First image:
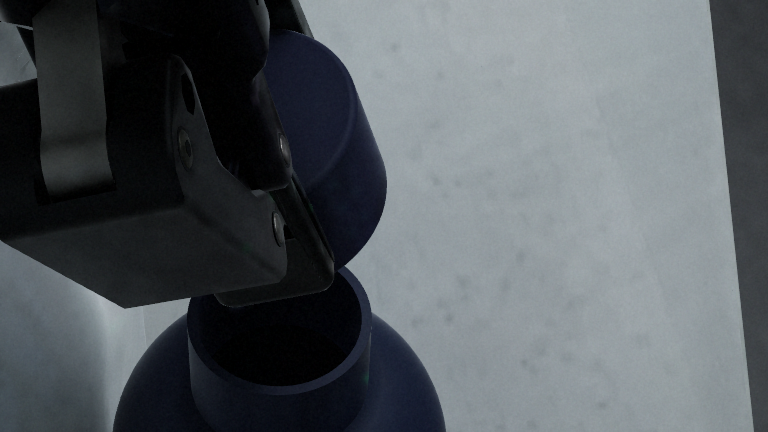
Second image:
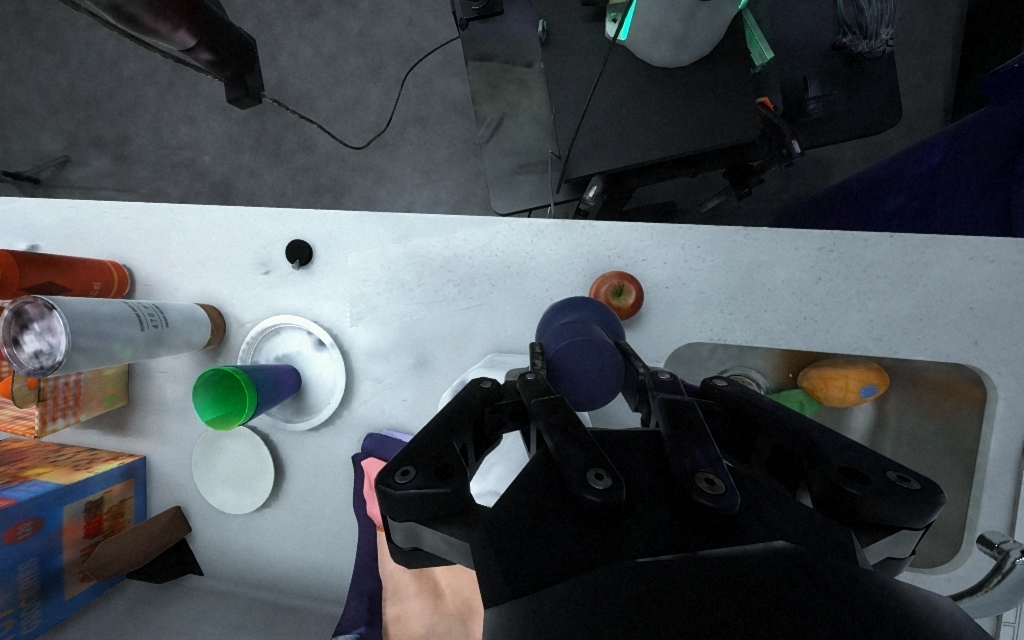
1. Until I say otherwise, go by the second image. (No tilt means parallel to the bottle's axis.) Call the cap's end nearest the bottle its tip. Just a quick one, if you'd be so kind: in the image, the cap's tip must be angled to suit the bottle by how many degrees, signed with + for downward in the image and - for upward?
+14.5°
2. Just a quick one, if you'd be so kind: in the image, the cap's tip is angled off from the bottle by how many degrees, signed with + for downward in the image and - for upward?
-14.5°
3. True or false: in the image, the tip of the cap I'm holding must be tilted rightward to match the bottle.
True
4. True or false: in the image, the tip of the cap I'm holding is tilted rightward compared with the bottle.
False
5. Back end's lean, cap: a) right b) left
a
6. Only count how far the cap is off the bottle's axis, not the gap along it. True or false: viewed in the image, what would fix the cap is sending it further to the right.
True
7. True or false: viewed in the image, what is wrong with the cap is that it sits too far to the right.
False
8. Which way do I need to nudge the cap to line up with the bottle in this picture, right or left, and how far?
Right, 10.1 mm
